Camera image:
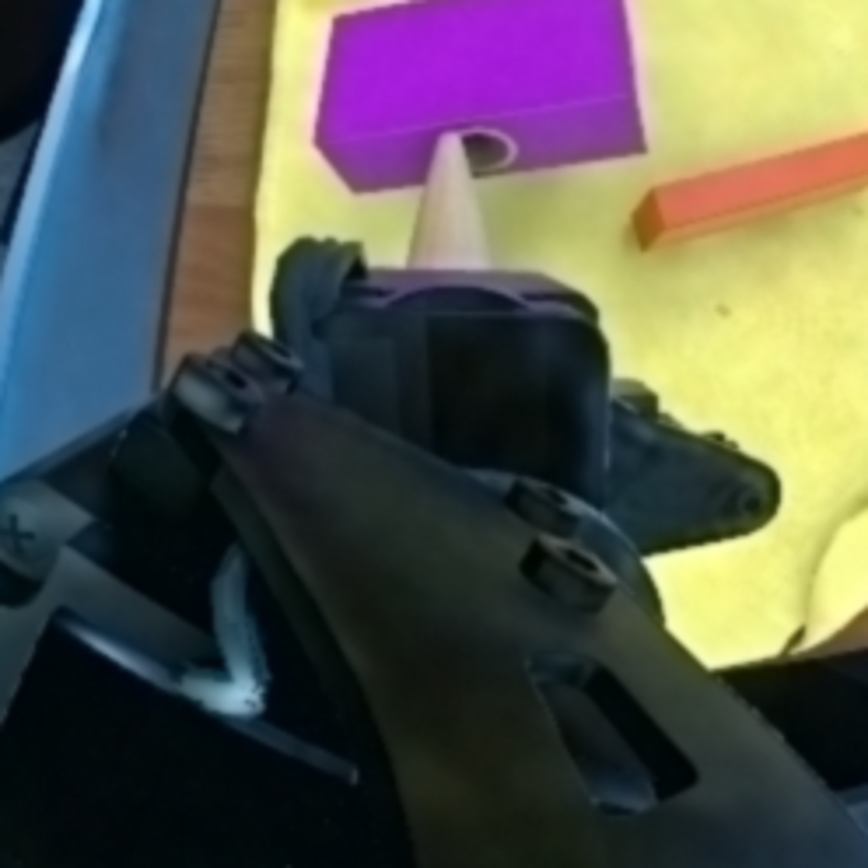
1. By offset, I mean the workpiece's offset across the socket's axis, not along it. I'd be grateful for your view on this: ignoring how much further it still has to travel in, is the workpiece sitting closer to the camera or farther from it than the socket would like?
closer

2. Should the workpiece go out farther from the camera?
Yes

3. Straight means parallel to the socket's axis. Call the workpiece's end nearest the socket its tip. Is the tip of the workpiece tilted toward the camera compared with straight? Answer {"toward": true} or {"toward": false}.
{"toward": true}

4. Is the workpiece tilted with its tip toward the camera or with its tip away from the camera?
It's tilted 17.5° with its tip toward the camera.

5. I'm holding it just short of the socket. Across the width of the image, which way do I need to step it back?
To the right.

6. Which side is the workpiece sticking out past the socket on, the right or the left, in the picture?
left

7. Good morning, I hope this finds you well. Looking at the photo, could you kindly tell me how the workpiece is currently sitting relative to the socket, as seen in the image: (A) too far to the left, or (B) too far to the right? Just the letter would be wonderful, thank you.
A
